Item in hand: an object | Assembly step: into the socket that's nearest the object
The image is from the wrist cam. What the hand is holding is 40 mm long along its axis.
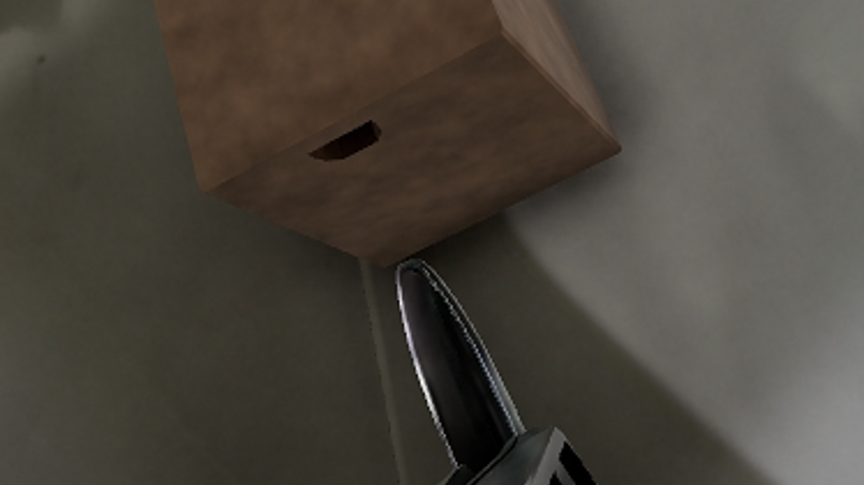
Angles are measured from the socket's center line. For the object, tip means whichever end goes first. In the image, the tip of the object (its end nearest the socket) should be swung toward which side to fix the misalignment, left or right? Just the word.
right

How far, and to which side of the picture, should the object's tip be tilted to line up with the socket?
5° to the right

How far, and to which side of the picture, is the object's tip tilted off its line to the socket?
5° to the left

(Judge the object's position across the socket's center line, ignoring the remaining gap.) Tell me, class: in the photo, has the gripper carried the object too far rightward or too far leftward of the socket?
It has carried it too far rightward.

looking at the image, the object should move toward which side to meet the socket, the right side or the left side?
the left side

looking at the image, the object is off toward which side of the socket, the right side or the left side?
the right side

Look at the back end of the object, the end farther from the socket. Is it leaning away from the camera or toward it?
Away

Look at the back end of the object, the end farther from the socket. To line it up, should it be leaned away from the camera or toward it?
Toward it

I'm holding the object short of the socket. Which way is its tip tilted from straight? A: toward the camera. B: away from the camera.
A

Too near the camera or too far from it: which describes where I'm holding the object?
Too near the camera.

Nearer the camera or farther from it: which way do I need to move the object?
Farther from it.

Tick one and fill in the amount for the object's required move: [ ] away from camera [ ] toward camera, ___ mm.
Away from camera, 8.8 mm
